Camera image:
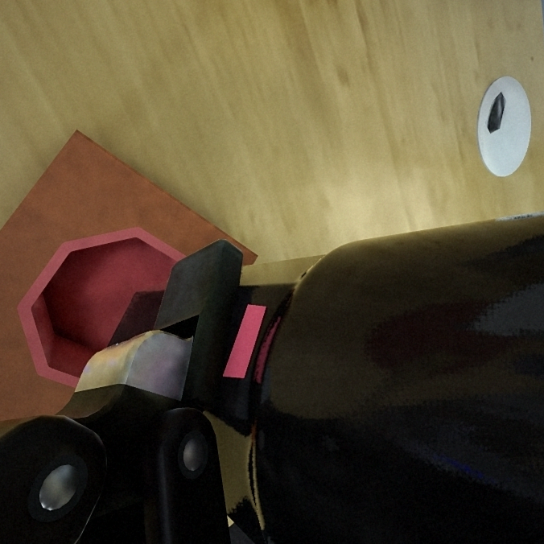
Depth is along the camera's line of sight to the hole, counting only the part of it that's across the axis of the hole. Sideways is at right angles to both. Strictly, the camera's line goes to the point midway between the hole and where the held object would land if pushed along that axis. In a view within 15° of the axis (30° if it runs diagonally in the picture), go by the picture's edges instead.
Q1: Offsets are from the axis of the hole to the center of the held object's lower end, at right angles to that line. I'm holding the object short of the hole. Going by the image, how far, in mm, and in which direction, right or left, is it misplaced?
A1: 12.5 mm, right

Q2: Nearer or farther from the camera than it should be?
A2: farther

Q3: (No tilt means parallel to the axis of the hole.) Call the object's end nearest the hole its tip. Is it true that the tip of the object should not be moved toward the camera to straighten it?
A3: No

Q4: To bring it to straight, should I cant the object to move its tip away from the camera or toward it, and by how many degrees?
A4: Tip toward the camera, 3.1°

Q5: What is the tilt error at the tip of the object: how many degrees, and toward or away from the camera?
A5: 3.1° away from the camera

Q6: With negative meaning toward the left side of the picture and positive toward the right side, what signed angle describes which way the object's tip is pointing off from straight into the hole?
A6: -19.5°

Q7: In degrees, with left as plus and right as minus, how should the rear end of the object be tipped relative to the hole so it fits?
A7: +19.5°
